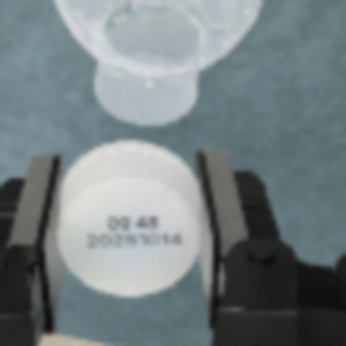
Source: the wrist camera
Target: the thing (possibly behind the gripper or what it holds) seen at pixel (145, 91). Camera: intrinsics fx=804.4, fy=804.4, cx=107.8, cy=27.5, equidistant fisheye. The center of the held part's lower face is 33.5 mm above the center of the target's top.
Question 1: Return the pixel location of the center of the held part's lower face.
(130, 203)
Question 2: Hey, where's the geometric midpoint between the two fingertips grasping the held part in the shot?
(130, 204)
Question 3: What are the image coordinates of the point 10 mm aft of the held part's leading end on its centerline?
(129, 228)
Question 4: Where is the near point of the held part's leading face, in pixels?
(135, 140)
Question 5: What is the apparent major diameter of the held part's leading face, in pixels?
142
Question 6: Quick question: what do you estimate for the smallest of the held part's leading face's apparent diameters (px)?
119
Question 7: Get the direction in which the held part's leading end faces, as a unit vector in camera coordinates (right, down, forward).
[0.03, -0.33, 0.94]
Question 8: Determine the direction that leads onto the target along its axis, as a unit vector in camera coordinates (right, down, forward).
[0.11, -0.66, 0.74]
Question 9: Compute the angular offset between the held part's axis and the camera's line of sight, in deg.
32
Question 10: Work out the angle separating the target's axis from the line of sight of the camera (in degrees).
46
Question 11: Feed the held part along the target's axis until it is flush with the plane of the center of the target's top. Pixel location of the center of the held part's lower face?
(143, 91)
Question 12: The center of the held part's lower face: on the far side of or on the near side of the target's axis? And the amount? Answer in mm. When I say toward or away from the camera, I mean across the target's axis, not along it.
0.3 mm to the far side
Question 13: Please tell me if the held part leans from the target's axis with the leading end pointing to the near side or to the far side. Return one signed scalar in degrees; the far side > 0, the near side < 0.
+23
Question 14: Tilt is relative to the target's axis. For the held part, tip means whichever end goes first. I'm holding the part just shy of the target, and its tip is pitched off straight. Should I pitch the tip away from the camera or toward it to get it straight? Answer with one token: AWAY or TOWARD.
TOWARD
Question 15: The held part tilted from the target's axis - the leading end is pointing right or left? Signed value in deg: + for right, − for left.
-4
